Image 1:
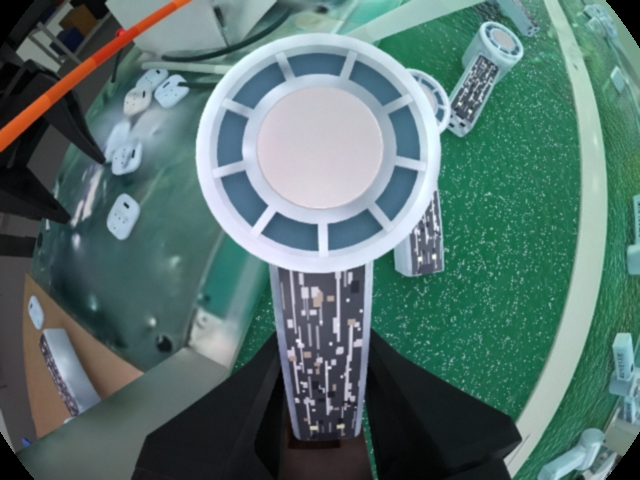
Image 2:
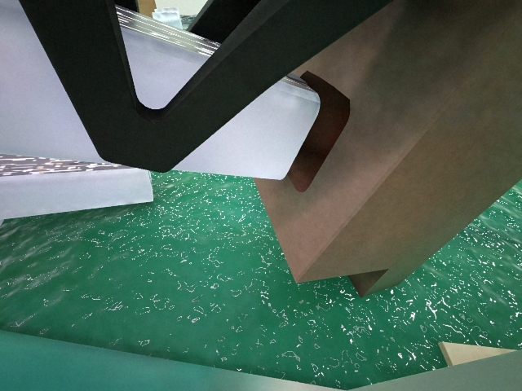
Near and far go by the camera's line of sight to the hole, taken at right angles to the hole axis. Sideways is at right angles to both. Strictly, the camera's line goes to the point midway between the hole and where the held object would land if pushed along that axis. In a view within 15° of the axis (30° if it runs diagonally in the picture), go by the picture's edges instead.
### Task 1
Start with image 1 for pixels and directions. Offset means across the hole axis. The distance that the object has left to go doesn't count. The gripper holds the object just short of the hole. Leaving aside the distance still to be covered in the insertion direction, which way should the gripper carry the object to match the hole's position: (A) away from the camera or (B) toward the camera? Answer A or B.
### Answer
B

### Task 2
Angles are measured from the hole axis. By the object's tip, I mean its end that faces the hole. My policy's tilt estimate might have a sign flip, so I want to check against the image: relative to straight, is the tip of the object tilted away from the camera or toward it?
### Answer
The tip is tilted away from the camera.

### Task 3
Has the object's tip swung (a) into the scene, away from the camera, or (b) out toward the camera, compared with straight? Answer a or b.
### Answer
a

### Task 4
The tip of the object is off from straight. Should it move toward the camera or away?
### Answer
toward

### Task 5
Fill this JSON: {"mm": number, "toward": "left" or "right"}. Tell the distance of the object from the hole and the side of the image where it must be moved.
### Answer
{"mm": 7, "toward": "left"}

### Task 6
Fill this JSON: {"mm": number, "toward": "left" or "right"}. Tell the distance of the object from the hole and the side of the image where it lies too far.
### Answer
{"mm": 7, "toward": "right"}

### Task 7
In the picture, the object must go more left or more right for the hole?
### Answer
More left
